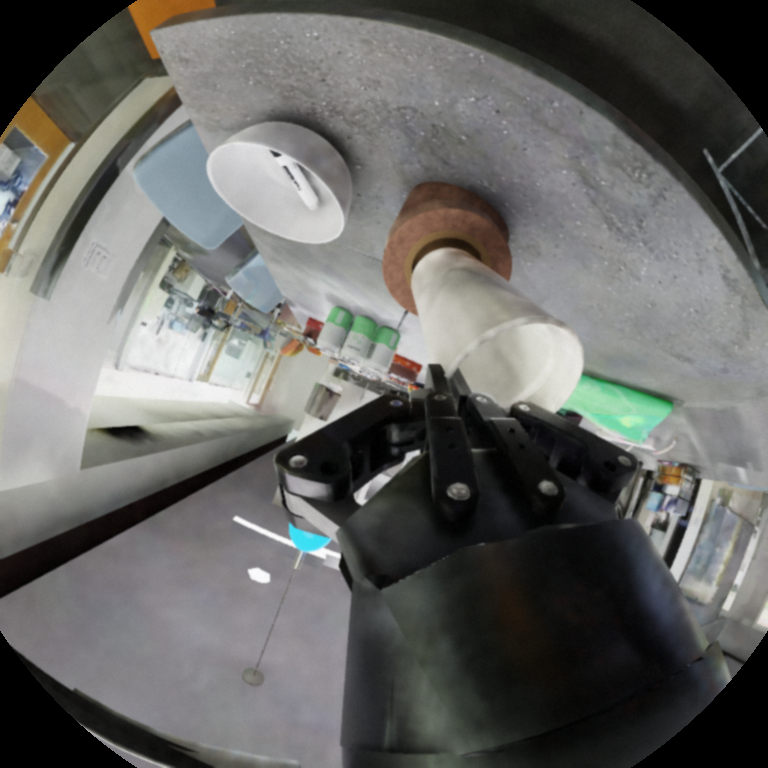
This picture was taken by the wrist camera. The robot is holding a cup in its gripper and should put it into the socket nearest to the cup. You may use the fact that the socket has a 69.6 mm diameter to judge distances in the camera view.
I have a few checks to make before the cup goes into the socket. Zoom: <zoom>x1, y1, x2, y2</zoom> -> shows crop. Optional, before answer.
<zoom>300, 160, 610, 470</zoom>
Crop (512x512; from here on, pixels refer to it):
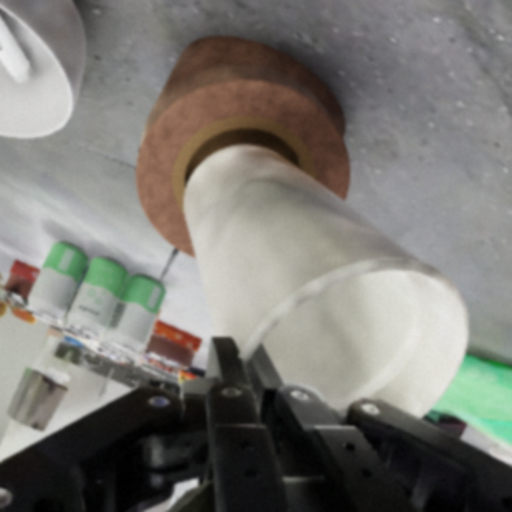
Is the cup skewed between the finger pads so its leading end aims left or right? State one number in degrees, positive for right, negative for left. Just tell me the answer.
-8
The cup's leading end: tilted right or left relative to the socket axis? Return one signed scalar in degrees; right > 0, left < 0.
-12
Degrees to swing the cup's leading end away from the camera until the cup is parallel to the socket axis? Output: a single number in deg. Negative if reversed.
-4
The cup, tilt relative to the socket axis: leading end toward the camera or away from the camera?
away
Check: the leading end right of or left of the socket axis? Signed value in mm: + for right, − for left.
-3.8
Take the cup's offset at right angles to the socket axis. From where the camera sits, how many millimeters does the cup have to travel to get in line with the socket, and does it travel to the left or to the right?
3.8 mm, to the right
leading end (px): (240, 198)
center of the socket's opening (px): (244, 182)
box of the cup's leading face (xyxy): [183, 143, 295, 249]
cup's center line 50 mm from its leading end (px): (270, 240)
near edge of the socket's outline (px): (234, 128)
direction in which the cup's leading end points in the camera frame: [-0.12, -0.66, 0.74]
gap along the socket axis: 17.9 mm
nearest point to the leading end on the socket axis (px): (247, 198)
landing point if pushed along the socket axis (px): (238, 183)
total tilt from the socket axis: 13°
